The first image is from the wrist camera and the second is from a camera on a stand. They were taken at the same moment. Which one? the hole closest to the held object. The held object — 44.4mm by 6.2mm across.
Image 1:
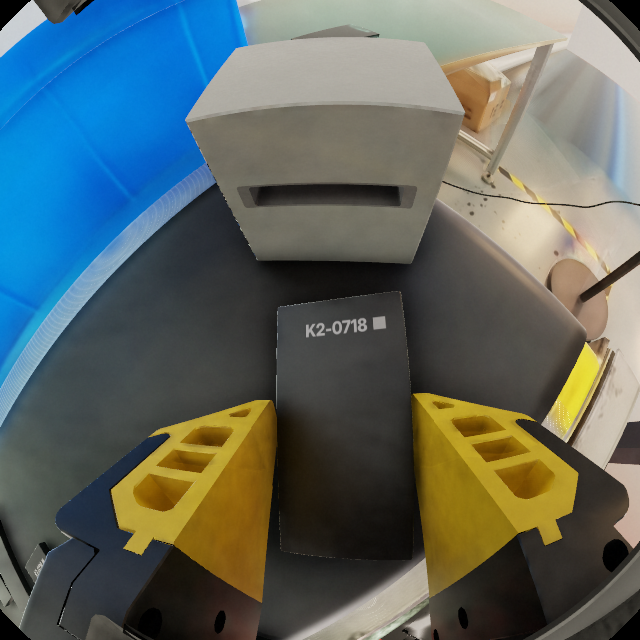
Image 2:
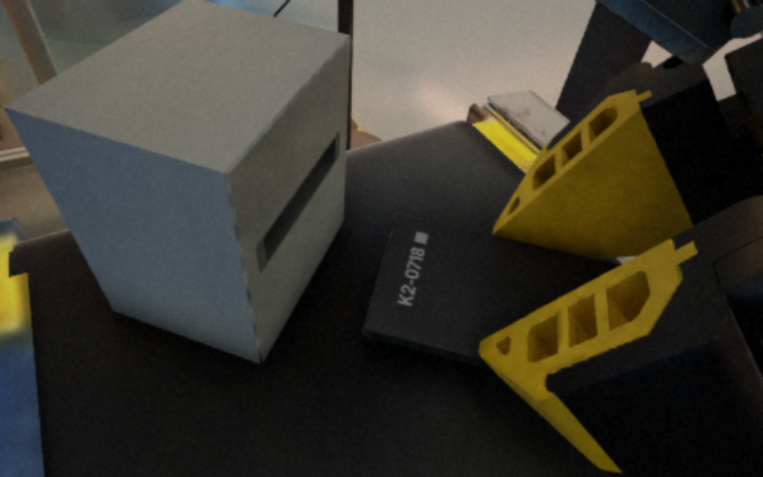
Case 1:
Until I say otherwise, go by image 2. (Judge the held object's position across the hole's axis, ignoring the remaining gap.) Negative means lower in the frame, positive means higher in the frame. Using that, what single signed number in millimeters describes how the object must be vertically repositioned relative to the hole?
+15.5 mm
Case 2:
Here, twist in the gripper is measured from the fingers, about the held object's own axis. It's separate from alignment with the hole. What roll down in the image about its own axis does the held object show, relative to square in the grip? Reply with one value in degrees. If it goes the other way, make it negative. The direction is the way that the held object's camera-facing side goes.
+13
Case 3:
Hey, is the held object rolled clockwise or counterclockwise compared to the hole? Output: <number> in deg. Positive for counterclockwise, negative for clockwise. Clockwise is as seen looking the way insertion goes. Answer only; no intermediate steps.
+13
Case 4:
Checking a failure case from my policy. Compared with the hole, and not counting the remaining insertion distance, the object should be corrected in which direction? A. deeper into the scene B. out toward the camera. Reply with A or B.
B
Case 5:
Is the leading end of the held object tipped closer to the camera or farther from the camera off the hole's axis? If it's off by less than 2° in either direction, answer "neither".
Closer
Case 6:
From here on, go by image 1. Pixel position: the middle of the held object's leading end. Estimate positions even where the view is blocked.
[338, 301]
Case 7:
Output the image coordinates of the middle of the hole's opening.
[325, 194]
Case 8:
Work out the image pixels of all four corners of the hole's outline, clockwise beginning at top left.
[248, 187], [404, 186], [400, 206], [255, 206]
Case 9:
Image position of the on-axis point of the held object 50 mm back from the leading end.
[343, 448]
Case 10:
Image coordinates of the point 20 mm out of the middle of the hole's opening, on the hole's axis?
[322, 248]
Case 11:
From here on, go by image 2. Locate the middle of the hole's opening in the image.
[304, 194]
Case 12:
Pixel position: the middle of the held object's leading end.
[380, 270]
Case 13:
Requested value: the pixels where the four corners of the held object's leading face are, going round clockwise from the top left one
[396, 211], [395, 221], [362, 336], [362, 329]
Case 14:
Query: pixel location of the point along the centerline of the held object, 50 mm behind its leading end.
[531, 307]
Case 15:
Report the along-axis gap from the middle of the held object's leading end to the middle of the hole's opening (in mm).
24.7 mm
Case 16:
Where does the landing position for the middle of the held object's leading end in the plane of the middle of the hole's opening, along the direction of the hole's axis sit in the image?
[311, 248]
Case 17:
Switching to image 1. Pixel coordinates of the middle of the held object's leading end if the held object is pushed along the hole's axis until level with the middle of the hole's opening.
[340, 242]
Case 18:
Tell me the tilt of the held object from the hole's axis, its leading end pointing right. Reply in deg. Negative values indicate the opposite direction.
-5
